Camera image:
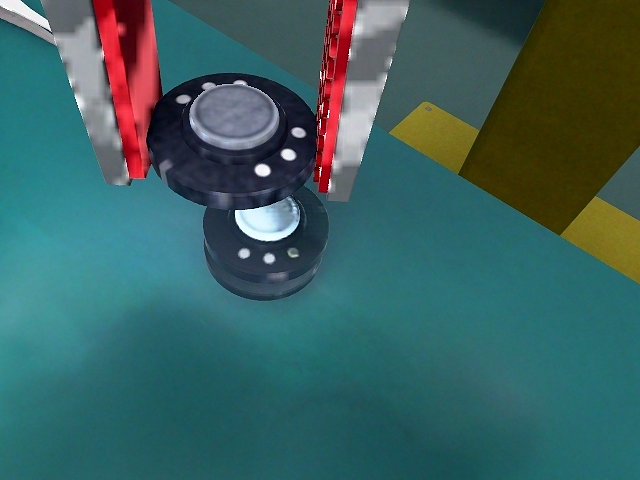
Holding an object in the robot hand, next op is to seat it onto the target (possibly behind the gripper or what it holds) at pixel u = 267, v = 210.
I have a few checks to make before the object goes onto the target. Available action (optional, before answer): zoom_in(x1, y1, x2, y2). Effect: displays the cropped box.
zoom_in(80, 20, 390, 330)
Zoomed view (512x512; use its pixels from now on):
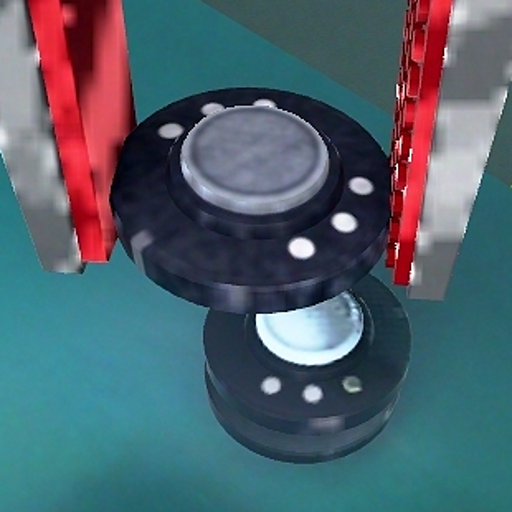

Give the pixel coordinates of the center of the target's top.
(310, 314)

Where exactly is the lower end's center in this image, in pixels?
(257, 207)

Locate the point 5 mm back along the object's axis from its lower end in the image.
(256, 179)

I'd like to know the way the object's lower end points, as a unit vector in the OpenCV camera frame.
[-0.13, 0.55, 0.83]

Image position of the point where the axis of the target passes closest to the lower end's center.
(316, 178)

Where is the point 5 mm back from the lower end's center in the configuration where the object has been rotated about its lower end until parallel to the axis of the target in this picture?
(256, 178)

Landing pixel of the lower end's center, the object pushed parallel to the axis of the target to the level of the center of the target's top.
(261, 342)

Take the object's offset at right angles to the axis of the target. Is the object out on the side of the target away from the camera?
No

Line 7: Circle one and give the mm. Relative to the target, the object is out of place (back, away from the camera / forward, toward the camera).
Forward, toward the camera, 6.0 mm

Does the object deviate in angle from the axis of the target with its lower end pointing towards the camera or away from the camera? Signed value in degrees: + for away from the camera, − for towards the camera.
2

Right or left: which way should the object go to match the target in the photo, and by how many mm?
Right, 7.9 mm
